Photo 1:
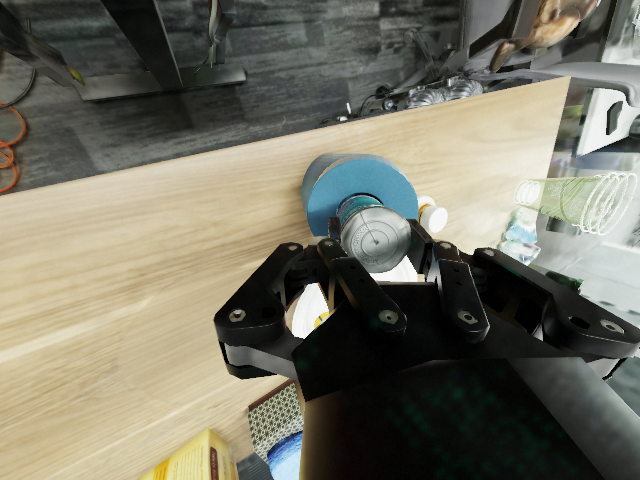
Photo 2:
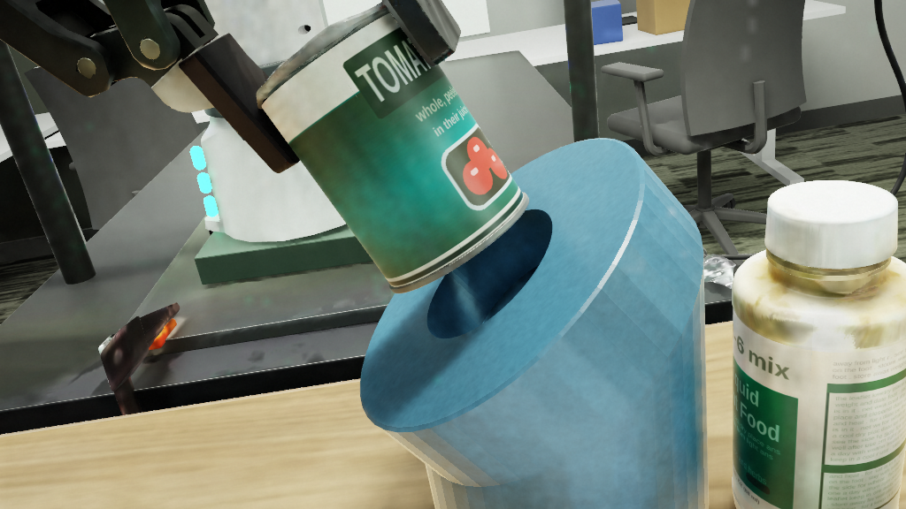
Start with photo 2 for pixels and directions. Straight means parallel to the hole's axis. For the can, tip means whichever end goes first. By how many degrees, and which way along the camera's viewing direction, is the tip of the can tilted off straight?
9° toward the camera
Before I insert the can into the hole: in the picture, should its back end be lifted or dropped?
Dropped
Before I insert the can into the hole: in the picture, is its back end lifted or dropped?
Lifted
